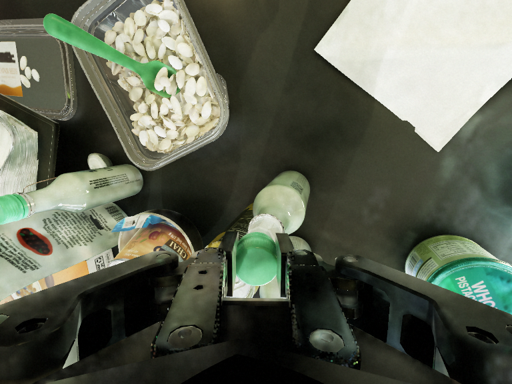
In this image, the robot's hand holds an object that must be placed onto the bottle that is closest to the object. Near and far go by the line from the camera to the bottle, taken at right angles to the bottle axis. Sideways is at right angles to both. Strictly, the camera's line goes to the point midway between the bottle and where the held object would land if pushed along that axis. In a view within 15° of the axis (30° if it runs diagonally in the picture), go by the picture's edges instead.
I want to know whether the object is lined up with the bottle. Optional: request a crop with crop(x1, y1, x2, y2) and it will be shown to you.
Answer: crop(210, 200, 310, 300)
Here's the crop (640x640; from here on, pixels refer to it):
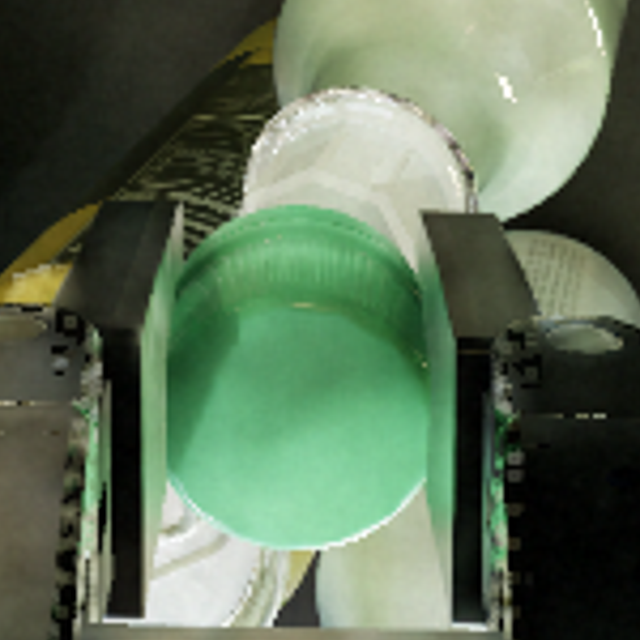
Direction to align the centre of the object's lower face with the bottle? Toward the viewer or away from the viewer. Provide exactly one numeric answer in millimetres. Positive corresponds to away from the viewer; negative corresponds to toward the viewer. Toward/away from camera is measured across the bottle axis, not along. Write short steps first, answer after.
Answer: Leading end at [297, 323], bottle at [322, 265]
Gap along the axis ≈ 9.7 mm
Pushed straight on, it lands at [322, 280]
Its miss has a component of 13.1 px away from the viewer
Scale that way ≈ 8.73 px/mm
Offset = 13.1 / 8.73 = 1.5 mm
Answer: -1.5
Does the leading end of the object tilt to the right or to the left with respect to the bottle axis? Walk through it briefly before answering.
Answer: Leading end at [297, 323]
10 mm back along its center line: [296, 378]
If it were straight, that would be at [268, 374]
The difference has a component of 25.9 px to the right
At about 11.24 px/mm, that's 25.9 / 11.24 = 2.3 mm
Its tail end leans asin(2.3 / 10) = 13° that way, so its leading end points to the left
Answer: left
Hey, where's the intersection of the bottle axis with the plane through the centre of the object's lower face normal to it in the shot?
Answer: [298, 308]
